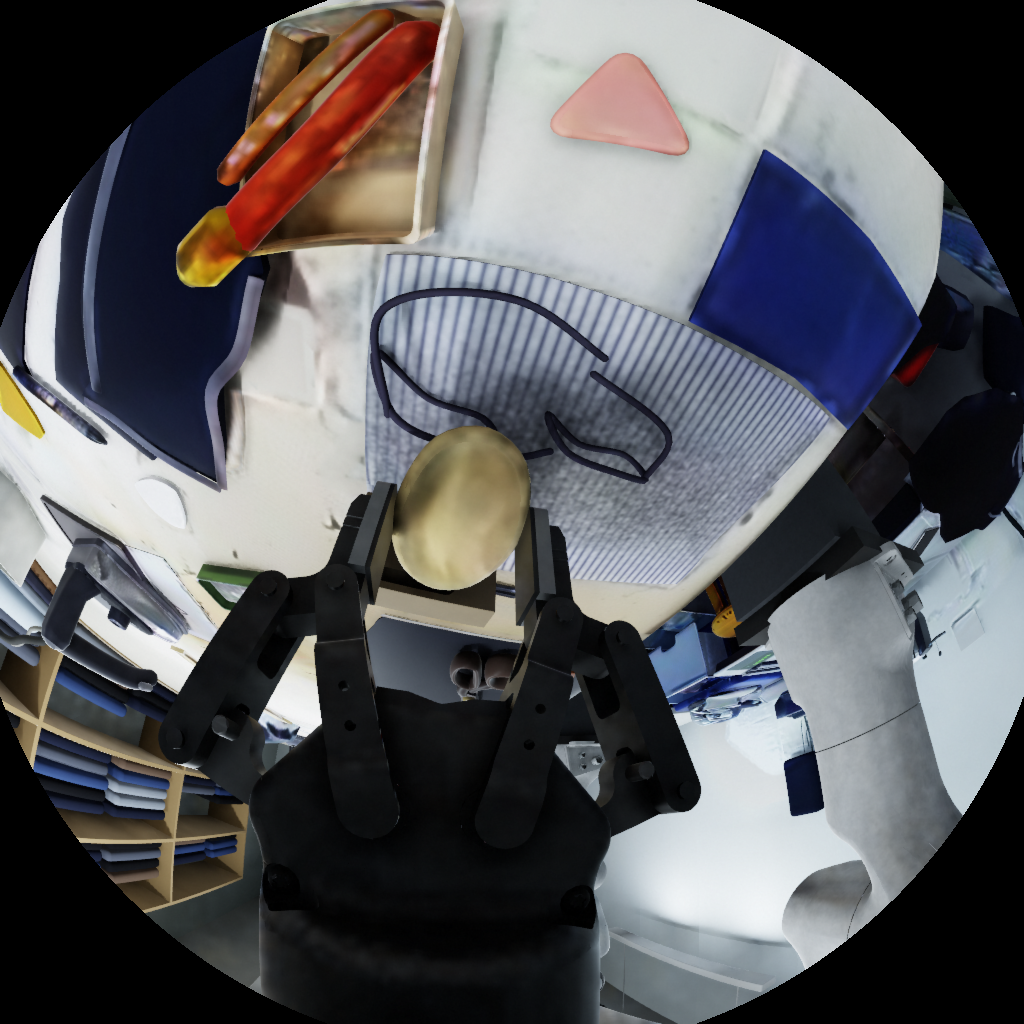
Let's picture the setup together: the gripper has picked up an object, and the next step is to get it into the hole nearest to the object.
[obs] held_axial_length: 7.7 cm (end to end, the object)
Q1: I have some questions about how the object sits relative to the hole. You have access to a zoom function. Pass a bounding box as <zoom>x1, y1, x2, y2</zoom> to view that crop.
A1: <zoom>270, 350, 590, 670</zoom>
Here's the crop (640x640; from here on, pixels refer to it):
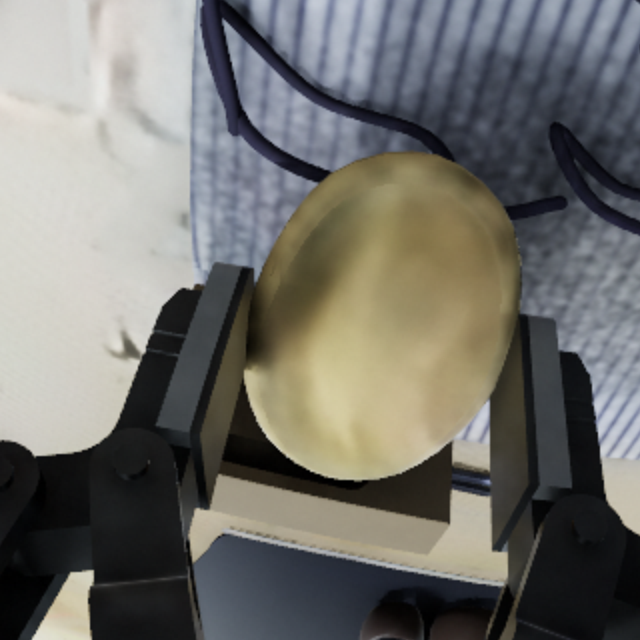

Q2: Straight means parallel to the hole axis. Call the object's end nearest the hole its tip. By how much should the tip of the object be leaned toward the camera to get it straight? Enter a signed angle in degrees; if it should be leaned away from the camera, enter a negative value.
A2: -8°
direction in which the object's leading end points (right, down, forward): [-0.34, 0.74, 0.58]
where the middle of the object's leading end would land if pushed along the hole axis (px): (322, 495)
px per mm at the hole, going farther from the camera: 3.7
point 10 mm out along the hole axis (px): (294, 438)
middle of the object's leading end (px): (331, 473)
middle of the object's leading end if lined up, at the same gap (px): (294, 438)
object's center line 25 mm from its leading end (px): (357, 394)

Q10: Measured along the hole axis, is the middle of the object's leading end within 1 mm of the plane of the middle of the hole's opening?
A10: no
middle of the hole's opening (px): (287, 461)

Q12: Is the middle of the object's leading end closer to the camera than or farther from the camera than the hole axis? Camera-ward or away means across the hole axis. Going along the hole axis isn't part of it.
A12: closer
